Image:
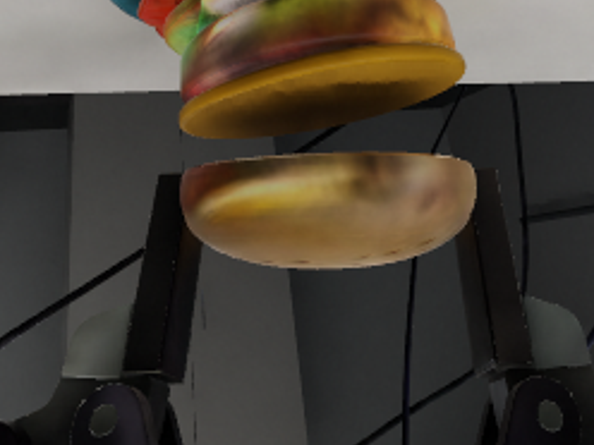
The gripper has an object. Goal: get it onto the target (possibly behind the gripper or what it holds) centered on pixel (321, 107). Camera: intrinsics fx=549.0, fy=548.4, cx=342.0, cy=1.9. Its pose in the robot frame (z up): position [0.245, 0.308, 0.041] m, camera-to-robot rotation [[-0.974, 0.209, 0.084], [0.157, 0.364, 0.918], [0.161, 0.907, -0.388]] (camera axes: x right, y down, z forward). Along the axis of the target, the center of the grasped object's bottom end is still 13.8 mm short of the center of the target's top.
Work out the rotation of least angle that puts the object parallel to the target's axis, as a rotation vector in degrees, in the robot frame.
[0, -8, 0]

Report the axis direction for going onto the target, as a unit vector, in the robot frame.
[0.00, 0.00, -1.00]

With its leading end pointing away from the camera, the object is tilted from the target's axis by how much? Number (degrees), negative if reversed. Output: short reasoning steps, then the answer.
If it were straight, the object would be seen about 83° from end-on
It's seen about 85° from end-on
Its back end leans 85 - 83 = 2° away from the camera, so its leading end points towards the camera
Final answer: -2
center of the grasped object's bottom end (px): (329, 167)
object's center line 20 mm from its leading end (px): (331, 258)
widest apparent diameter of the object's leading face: 286 px
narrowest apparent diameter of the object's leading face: 27 px
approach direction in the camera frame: [-0.16, -0.91, 0.39]
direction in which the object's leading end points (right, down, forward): [-0.03, -0.93, 0.37]
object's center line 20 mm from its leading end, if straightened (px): (343, 257)
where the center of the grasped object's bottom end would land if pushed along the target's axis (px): (321, 110)
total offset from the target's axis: 4.0 mm
